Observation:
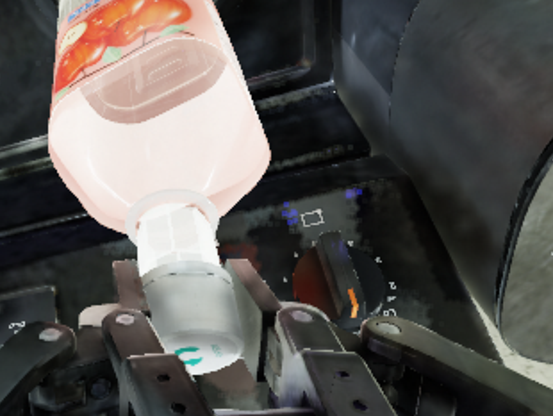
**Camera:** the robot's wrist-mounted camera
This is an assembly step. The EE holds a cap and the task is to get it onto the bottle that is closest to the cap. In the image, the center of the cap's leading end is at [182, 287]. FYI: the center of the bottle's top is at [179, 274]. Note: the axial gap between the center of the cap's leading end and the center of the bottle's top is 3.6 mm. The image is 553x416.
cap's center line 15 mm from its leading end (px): [189, 329]
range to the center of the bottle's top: 17.1 cm
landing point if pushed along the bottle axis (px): [181, 278]
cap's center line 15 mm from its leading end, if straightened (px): [189, 327]
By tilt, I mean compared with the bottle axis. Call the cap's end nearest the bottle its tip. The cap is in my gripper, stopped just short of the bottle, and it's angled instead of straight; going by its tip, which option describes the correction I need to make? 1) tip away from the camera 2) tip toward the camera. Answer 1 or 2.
1
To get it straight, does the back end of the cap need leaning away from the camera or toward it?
Toward the camera
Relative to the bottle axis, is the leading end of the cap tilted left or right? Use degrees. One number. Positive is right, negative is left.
0.0
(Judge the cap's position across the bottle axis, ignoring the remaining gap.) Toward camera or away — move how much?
2.1 mm toward the camera.
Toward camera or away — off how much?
2.1 mm away from the camera.
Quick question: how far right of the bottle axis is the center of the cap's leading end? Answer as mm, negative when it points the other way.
0.4
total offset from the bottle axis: 2.1 mm
